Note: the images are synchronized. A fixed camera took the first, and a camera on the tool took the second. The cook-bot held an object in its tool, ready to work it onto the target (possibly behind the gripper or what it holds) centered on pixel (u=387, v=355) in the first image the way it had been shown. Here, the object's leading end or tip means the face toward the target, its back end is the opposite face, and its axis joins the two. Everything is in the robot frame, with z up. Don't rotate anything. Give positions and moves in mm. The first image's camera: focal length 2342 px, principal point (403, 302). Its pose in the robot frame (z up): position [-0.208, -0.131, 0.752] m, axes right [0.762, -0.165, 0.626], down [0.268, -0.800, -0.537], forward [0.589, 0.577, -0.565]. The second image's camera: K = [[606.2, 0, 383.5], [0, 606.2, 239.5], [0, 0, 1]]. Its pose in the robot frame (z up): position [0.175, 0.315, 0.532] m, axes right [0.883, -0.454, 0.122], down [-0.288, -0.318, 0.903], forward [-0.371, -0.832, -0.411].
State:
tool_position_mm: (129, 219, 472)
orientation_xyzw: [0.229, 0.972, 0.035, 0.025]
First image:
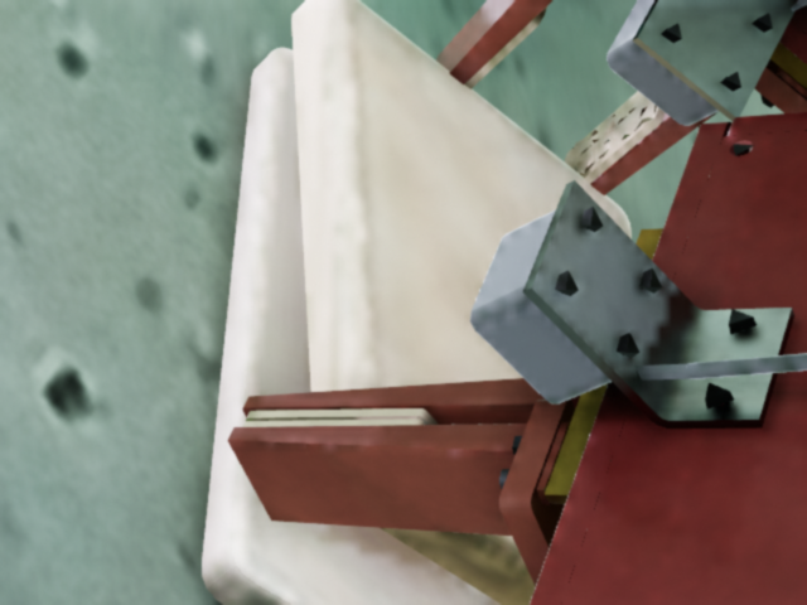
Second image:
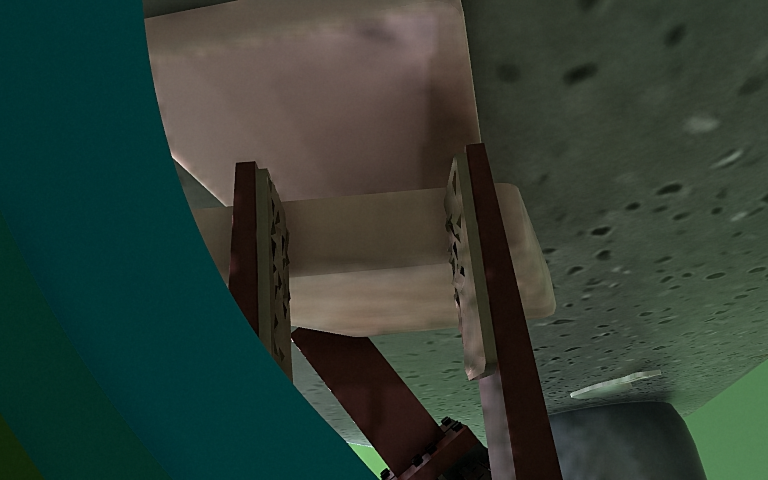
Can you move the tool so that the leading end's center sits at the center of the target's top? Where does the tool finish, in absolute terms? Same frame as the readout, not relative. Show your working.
Now at (129, 219, 472)
Move by (-4, 1, -16)
x: 129 - 4 = 125
y: 219 + 1 = 220
z: 472 - 16 = 456
Answer: (125, 220, 456)
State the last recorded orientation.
[0.229, 0.972, 0.035, 0.025]
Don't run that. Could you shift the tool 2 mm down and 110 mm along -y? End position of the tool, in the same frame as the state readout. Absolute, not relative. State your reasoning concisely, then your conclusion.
Now at (129, 219, 472)
Move by (0, -110, -2)
x: 129 + 0 = 129
y: 219 - 110 = 109
z: 472 - 2 = 470
Answer: (129, 109, 470)
